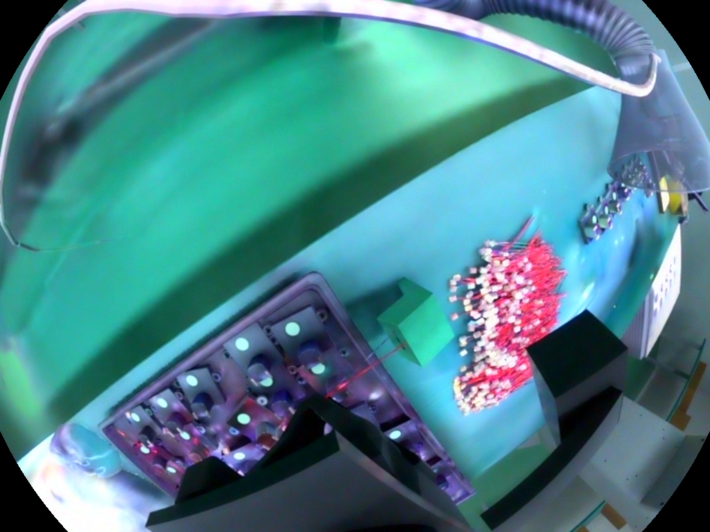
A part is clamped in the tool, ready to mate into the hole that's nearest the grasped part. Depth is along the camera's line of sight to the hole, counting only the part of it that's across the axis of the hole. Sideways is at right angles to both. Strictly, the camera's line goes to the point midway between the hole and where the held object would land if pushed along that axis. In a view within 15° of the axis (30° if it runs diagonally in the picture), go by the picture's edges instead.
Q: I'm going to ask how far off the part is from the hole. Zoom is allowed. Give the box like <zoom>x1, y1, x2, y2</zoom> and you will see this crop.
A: <zoom>330, 310, 430, 410</zoom>
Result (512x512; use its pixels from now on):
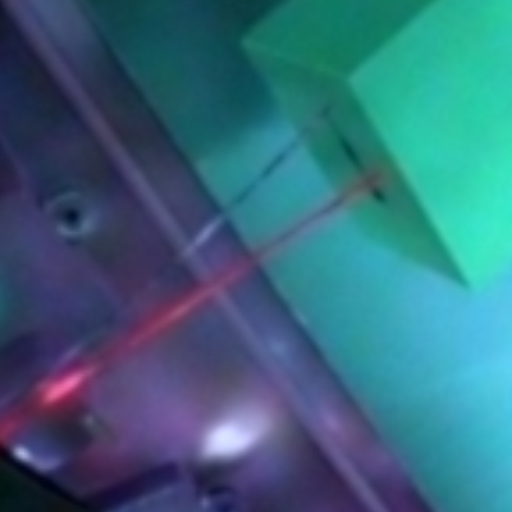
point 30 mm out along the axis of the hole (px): [165, 322]
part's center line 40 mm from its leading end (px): [81, 357]
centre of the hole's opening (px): [355, 159]

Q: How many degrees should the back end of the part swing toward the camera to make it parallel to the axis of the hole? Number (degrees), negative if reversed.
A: 8.7
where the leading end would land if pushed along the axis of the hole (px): [362, 136]
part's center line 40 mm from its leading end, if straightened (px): [87, 368]
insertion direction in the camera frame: [0.77, -0.55, 0.33]
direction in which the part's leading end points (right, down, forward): [0.79, -0.59, 0.18]
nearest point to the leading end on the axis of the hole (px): [350, 163]

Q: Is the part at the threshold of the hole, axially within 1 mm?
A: yes
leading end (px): [357, 140]

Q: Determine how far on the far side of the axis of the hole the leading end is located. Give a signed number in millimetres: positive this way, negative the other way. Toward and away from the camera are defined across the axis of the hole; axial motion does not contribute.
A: -8

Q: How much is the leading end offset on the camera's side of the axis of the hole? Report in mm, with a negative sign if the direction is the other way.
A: 8
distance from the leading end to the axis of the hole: 8 mm
